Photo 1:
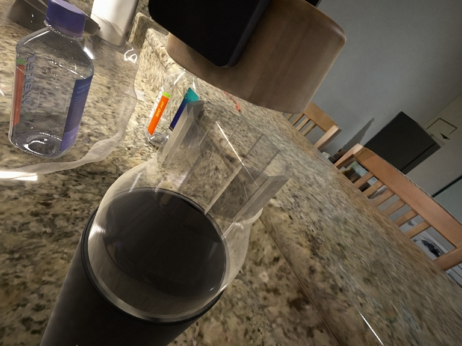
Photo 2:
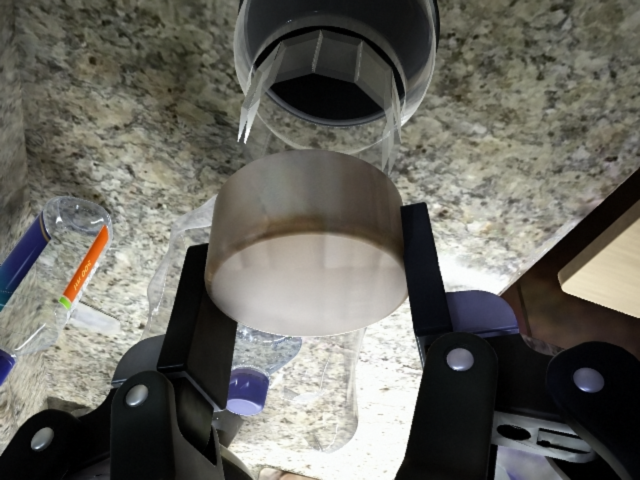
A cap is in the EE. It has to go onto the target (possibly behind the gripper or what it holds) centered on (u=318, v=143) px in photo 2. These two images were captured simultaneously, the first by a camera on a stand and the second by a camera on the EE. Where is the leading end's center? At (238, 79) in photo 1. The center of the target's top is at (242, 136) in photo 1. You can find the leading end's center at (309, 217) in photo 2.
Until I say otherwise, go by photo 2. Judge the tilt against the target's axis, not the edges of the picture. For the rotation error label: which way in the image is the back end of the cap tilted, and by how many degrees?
Right, 8°
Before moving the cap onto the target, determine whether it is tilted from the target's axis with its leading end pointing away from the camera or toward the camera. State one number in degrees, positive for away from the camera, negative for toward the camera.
-7
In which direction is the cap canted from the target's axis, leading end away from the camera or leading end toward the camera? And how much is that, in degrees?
Toward, 7°
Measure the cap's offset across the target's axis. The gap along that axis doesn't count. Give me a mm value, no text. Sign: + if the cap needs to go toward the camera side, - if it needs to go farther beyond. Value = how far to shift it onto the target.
13.8
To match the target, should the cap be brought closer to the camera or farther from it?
Closer
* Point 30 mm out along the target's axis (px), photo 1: (300, 55)
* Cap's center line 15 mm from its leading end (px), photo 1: (258, 30)
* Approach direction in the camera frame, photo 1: [-0.53, 0.71, 0.47]
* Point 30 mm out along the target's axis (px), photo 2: (304, 220)
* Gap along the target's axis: 14.0 mm
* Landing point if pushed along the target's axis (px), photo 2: (314, 184)
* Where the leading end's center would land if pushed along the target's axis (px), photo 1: (218, 112)
